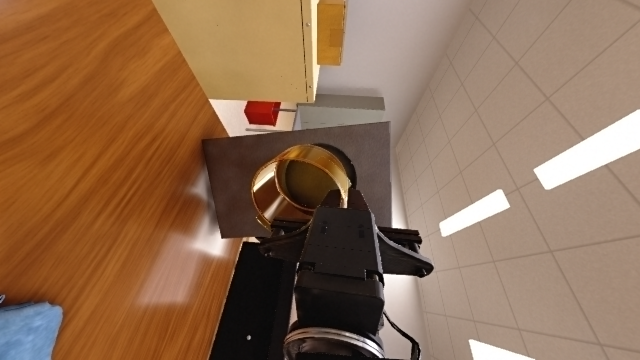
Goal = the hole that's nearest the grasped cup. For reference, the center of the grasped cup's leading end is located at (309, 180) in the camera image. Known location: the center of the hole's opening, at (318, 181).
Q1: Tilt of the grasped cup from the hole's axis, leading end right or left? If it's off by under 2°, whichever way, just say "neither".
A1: Right
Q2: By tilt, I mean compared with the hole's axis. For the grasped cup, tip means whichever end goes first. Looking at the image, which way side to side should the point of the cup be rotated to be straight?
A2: Left
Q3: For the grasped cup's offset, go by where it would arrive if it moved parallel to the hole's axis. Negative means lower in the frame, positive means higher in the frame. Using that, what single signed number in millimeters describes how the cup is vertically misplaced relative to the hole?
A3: +5 mm
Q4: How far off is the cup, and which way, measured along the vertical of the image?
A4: 5 mm toward the top
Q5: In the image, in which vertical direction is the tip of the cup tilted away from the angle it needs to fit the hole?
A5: Up
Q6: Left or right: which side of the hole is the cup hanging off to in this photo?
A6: left
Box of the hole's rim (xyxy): [281, 143, 356, 216]
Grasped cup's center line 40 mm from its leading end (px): (297, 203)
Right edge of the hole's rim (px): (356, 181)
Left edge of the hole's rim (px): (281, 181)
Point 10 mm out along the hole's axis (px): (318, 183)
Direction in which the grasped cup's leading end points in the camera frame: [0.22, -0.49, 0.85]
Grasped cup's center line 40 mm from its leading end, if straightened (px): (304, 189)
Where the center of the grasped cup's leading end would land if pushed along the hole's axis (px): (311, 177)
